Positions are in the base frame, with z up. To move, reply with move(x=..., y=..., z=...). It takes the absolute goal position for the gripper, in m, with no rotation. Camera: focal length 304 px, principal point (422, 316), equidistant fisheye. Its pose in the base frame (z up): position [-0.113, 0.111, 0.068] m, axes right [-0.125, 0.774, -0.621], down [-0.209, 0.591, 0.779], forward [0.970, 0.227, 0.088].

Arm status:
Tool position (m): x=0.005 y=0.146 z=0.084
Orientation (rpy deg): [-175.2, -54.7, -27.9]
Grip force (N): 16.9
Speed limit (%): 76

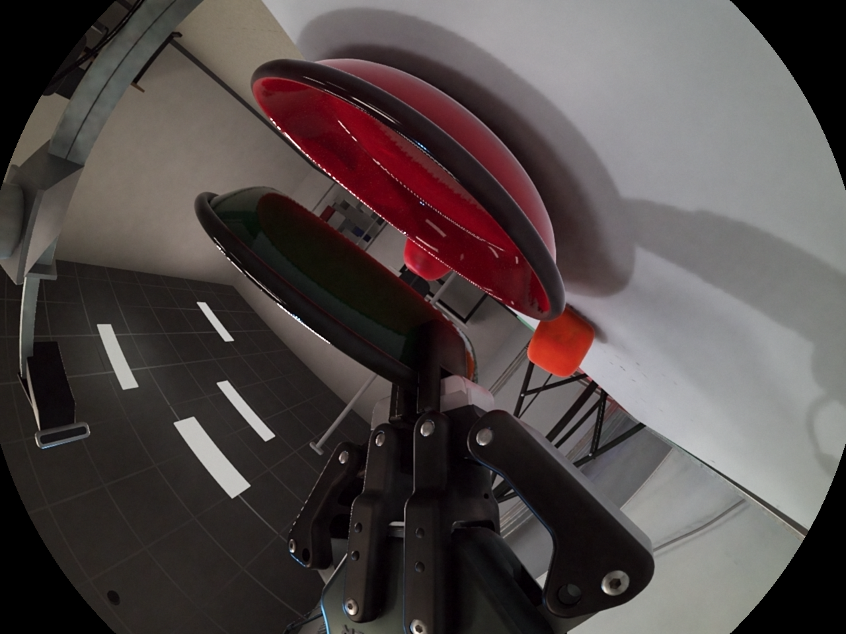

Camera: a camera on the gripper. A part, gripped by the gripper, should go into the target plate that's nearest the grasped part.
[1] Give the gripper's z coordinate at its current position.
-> 0.084 m
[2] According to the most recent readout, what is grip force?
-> 16.9 N
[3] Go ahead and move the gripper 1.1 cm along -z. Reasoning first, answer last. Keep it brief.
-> Now at x=0.005 y=0.146 z=0.084
Move by x=0.000 y=0.000 z=-0.011
x: 0.005 + 0.000 = 0.005
y: 0.146 + 0.000 = 0.146
z: 0.084 - 0.011 = 0.073
So: move(x=0.005, y=0.146, z=0.073)
